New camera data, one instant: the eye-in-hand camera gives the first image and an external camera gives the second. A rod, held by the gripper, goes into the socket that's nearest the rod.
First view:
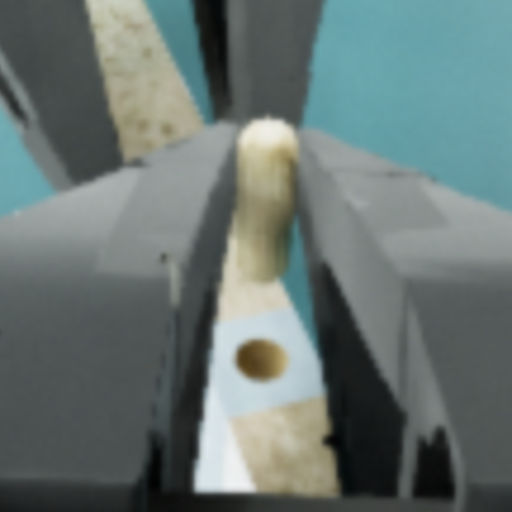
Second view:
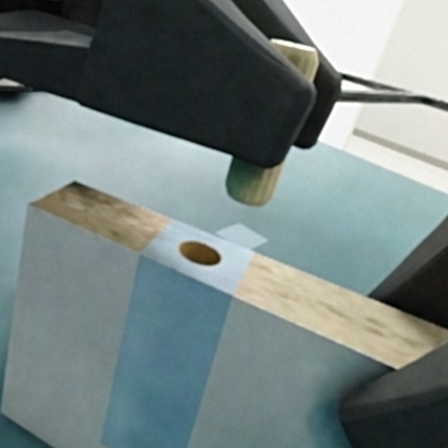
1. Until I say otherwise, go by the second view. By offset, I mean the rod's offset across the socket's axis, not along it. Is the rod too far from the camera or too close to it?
Too close to the camera, by 1.9 mm.
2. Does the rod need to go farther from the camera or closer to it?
Farther from the camera, by 1.9 mm.
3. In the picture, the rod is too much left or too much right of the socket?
Too much right
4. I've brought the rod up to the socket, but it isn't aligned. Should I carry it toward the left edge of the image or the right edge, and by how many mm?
The left edge, 4.5 mm
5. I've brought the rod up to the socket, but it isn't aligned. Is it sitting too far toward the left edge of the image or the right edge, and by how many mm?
The right edge, 4.5 mm
